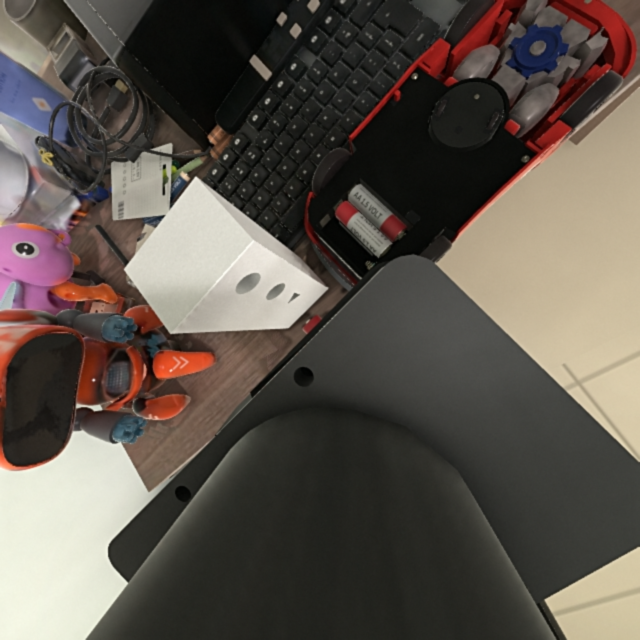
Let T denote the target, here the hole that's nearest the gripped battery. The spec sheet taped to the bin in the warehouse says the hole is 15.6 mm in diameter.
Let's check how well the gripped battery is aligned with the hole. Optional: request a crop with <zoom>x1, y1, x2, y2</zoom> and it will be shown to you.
<zoom>250, 250, 350, 350</zoom>
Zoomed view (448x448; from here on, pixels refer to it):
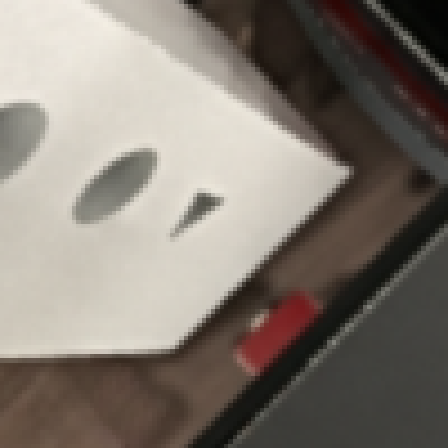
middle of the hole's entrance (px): x=115, y=187
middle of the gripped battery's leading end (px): x=262, y=315
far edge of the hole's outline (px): x=129, y=201
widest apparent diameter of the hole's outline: 105 px
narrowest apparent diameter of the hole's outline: 41 px
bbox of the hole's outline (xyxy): [72, 149, 157, 224]
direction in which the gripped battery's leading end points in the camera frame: [-0.69, -0.72, 0.07]
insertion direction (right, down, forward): [-0.66, -0.73, 0.19]
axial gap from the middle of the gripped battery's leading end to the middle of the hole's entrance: 29 mm
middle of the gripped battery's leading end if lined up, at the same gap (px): x=239, y=328
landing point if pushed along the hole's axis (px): x=140, y=178
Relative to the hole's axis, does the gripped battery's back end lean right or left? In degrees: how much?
right, 2°
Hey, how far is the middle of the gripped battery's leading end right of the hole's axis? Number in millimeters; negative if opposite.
4
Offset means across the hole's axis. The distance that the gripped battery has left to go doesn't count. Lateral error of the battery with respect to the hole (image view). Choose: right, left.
Right
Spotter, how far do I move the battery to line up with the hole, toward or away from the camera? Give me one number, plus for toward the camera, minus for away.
+4 mm
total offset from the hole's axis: 5 mm
